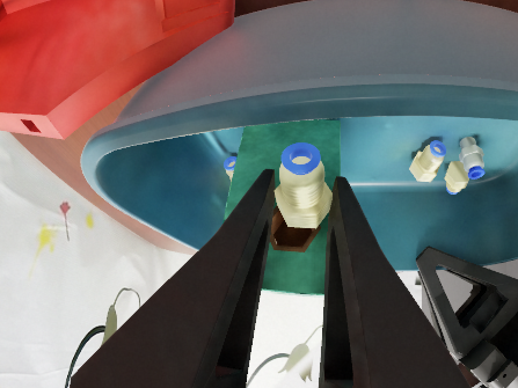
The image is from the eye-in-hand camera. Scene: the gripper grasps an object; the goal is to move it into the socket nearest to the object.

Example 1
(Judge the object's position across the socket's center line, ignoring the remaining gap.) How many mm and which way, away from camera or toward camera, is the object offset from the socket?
1.0 mm toward the camera.

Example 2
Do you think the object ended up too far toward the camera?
Yes

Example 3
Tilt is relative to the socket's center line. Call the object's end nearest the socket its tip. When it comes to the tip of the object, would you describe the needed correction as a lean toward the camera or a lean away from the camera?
Away

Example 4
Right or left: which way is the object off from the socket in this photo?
It's off to the right.

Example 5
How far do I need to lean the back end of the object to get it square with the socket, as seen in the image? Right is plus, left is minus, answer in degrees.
-2°

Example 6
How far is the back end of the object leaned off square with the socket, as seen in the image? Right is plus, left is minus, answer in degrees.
2°
